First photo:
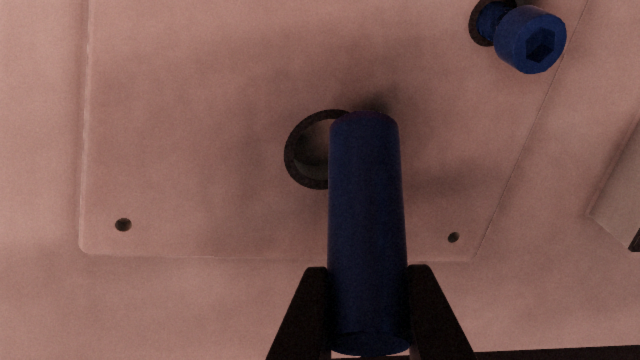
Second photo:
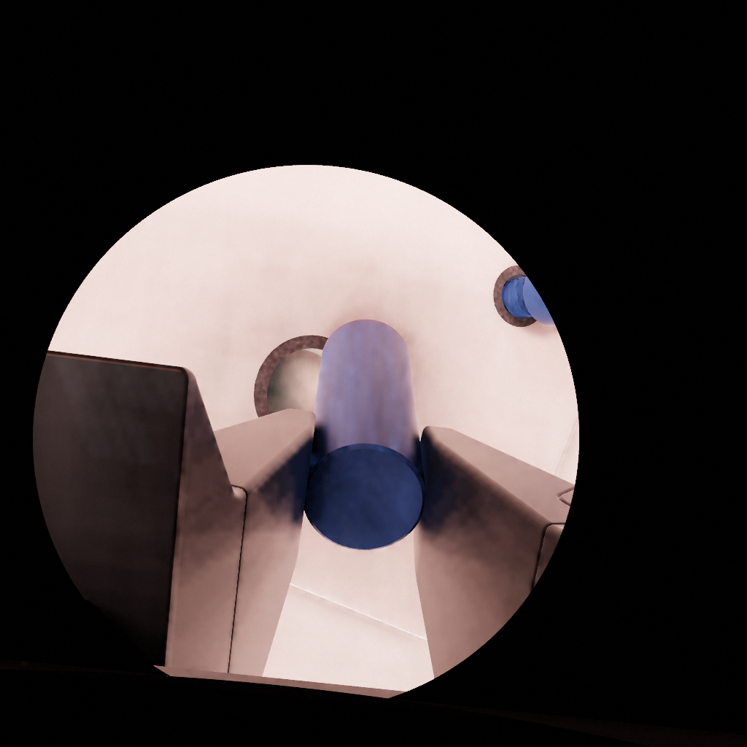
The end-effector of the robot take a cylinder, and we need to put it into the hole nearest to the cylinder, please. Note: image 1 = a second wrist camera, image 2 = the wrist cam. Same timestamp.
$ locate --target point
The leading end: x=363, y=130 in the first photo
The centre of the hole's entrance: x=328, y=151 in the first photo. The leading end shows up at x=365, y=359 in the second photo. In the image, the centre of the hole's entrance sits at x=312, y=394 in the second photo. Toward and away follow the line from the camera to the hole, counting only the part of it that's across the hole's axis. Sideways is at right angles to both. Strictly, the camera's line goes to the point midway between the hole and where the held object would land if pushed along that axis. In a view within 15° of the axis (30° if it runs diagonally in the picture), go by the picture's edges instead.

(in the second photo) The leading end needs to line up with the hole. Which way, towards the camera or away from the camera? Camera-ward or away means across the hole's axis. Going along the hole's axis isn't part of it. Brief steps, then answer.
The second photo: leading end at x=365, y=359, hole at x=312, y=394
The first photo: leading end at x=363, y=130, hole at x=328, y=151
Let g be the gap along the axis, d the offset away from the second photo's camera, and s the offset downward in the second photo
s ≈ -6.3 mm
In the second photo it looks 9.4 mm out along the axis: 0.31 g + 0.95 d + 0.06 s = 9.4
In the first photo it looks 0.2 mm out along the axis: 0.54 g + 0.21 d + 0.81 s = 0.2
Solving: g = 6.7 mm, d = 8.1 mm
Final answer: Towards
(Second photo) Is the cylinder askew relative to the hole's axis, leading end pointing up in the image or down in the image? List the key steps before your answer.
Leading end at x=365, y=359
30 mm back along its center line: x=365, y=433
If it were straight, that would be at x=440, y=355
The difference has a component of 77.5 px down in the image
At about 6.7 px/mm, that's 77.5 / 6.7 = 11.6 mm
Its rear end leans asin(11.6 / 30) = 23° that way, so its leading end points up in the image
Final answer: Up
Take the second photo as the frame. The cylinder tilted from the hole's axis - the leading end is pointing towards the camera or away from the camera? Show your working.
Leading end at x=365, y=359
30 mm back along its center line: x=365, y=433
If it were straight, that would be at x=440, y=355
The difference has a component of 63.7 px towards the camera
At about 6.11 px/mm, that's 63.7 / 6.11 = 10.4 mm
Its rear end leans asin(10.4 / 30) = 20° that way, so its leading end points away from the camera
Final answer: Away
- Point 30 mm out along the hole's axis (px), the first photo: x=369, y=220
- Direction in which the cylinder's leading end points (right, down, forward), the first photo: [0.02, -0.85, 0.52]
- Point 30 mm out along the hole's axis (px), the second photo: x=373, y=397
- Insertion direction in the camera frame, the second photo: [-0.38, 0.01, 0.92]
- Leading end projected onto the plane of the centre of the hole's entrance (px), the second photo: x=352, y=360
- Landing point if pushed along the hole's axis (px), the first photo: x=354, y=118
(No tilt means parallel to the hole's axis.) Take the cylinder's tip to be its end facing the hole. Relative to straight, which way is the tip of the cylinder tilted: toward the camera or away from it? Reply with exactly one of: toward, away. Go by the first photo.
toward
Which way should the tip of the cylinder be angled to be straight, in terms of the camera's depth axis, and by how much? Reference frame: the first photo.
Away from the camera, 17°
